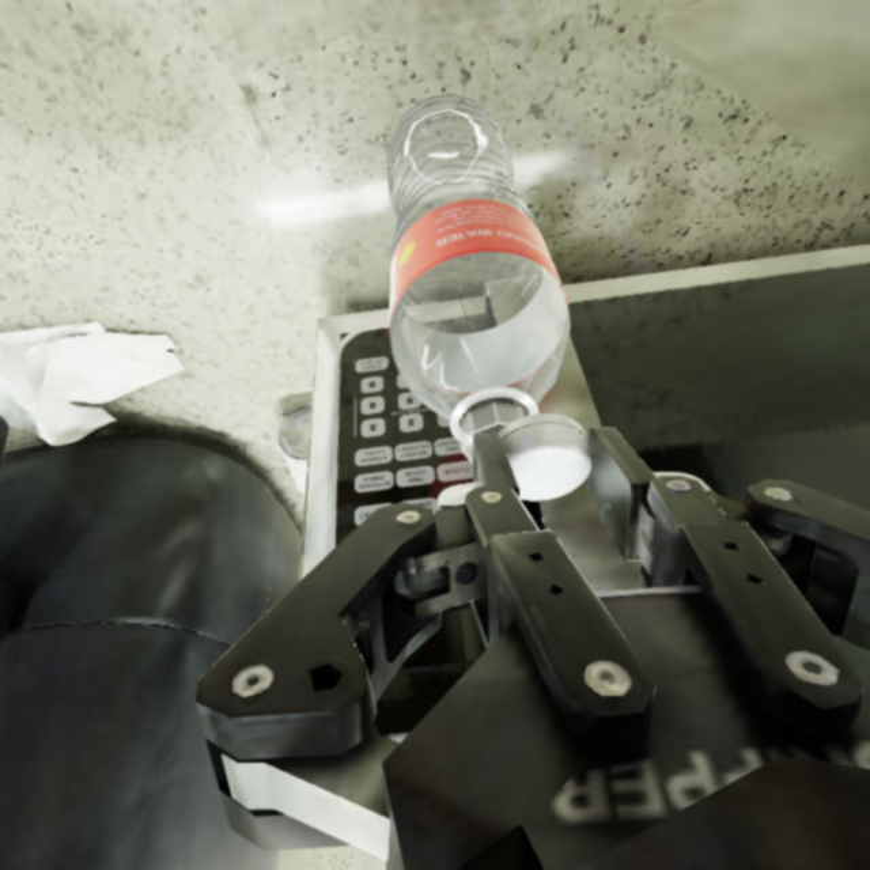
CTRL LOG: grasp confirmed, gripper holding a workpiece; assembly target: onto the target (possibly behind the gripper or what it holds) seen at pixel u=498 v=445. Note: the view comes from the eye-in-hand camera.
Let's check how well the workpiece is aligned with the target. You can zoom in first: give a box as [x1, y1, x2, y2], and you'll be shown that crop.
[360, 330, 640, 610]
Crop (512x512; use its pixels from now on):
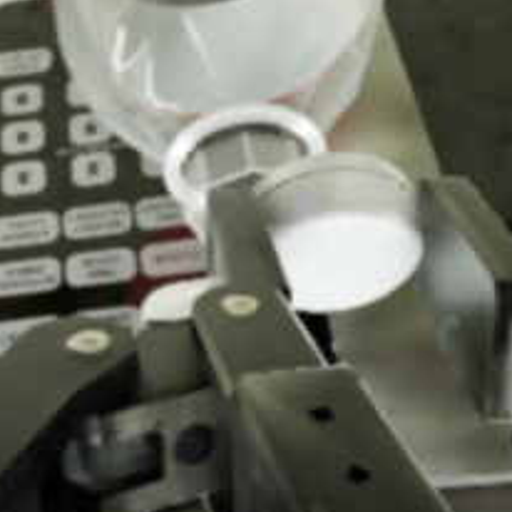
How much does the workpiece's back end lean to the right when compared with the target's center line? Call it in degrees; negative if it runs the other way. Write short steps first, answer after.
Leading end at (324, 207)
10 mm back along its center line: (335, 257)
If it were straight, that would be at (336, 257)
The difference has a component of 1.1 px to the left
At about 6.48 px/mm, that's 1.1 / 6.48 = 0.2 mm
Its back end leans asin(0.2 / 10) = 1° that way, so its leading end points to the right
=> -1
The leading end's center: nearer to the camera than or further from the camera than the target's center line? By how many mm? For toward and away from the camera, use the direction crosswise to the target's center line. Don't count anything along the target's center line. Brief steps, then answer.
Leading end at (324, 207), target at (252, 211)
Gap along the axis ≈ 4.7 mm
Pushed straight on, it lands at (318, 185)
Its miss has a component of 11.3 px nearer to the camera
Scale that way ≈ 3.66 px/mm
Offset = 11.3 / 3.66 = 3.1 mm
=> 3.1 mm nearer
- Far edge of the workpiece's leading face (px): (333, 257)
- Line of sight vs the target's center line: 53 degrees
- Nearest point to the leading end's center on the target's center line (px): (256, 233)
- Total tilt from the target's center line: 1 degree
